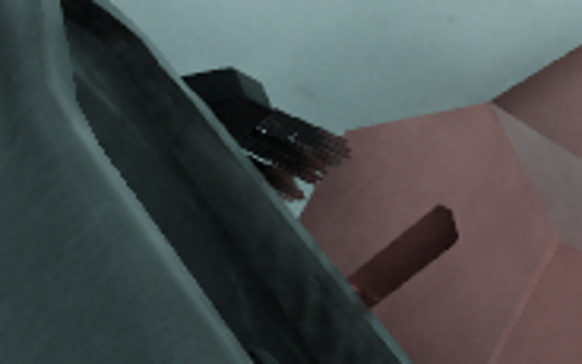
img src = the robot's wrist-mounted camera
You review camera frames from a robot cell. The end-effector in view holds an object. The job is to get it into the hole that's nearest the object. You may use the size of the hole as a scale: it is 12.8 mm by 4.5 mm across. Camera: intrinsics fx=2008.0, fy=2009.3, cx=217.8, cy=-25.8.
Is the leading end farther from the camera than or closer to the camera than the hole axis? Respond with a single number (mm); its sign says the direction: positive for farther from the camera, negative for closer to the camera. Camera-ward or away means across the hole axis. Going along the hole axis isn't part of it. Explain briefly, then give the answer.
Leading end at (309, 183), hole at (400, 260)
Gap along the axis ≈ 5.7 mm
Pushed straight in, it lands at (348, 204)
Its miss has a component of 72.2 px farther from the camera
Scale that way ≈ 8.26 px/mm
Offset = 72.2 / 8.26 = 8.7 mm
Answer: +8.7

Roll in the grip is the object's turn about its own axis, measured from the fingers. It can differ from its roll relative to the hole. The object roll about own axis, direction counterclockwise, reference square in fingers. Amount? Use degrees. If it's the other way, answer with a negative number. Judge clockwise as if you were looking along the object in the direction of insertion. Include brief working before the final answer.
Across its leading end, its midline runs from (265, 218) to (354, 147)
Square in the fingers, that would run from (265, 219) to (354, 146)
So it's rolled about 2° clockwise
Answer: -2

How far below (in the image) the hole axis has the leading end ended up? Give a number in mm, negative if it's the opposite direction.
-2.2
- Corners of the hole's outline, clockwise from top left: (339, 282), (445, 199), (463, 237), (355, 321)
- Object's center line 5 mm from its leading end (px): (274, 166)
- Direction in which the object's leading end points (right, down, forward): [0.65, 0.37, 0.67]
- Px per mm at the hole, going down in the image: 11.4
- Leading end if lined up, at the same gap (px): (361, 239)
